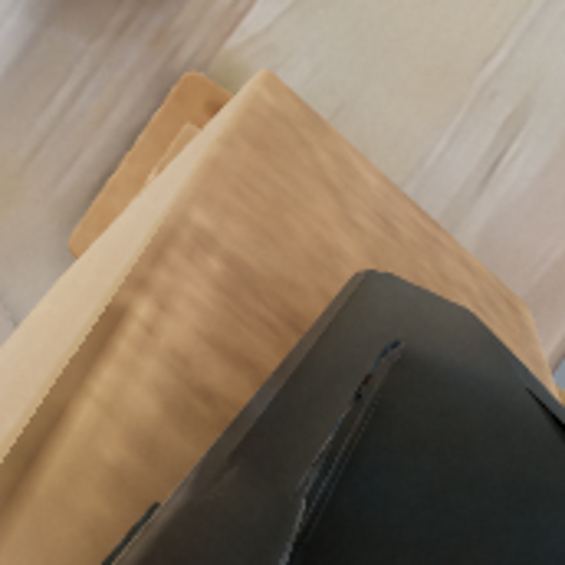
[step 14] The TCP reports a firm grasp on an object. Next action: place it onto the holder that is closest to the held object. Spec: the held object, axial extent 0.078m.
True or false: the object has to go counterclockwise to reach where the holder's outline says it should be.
True.
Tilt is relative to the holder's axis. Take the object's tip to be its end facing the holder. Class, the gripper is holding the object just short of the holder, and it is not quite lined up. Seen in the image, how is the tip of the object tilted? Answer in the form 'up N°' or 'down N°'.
up 19°
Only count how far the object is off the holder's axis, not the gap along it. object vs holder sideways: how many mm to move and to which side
10.4 mm, left
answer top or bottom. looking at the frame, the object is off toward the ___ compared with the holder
bottom
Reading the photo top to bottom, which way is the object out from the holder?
Toward the bottom
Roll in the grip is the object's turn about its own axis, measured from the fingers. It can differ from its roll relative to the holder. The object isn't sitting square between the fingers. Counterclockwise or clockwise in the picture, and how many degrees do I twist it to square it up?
Counterclockwise, 7°
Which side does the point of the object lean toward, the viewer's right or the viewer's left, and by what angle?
The viewer's right, 10°
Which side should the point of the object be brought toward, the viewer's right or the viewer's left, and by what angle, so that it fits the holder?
The viewer's left, 10°
